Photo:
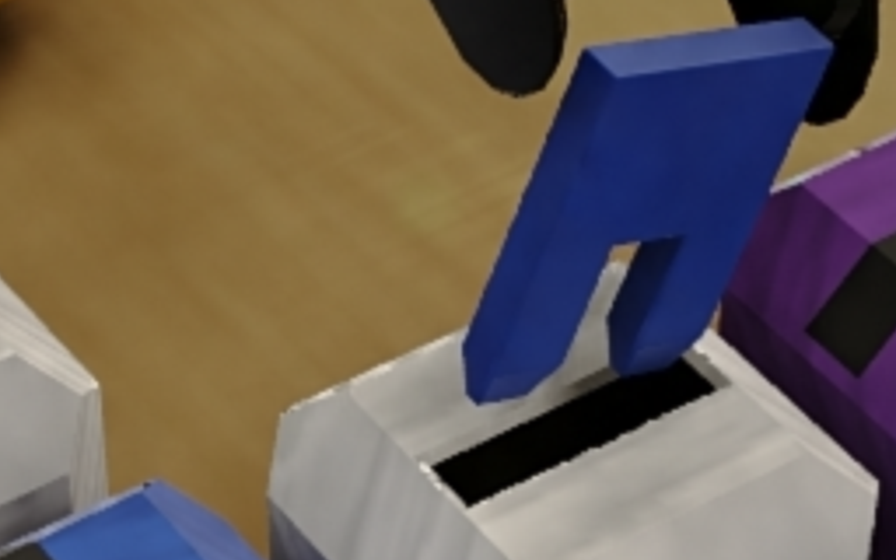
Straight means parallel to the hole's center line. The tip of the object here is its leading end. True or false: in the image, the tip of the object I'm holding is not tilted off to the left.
False
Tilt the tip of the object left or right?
Right
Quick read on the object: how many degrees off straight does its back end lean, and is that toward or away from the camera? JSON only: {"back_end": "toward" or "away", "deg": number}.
{"back_end": "away", "deg": 9}
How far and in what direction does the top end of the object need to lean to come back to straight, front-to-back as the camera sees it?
9° toward the camera
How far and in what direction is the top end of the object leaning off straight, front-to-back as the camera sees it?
9° away from the camera
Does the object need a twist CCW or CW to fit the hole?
It needs a 2° twist CW.
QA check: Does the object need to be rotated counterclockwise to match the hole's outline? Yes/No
No
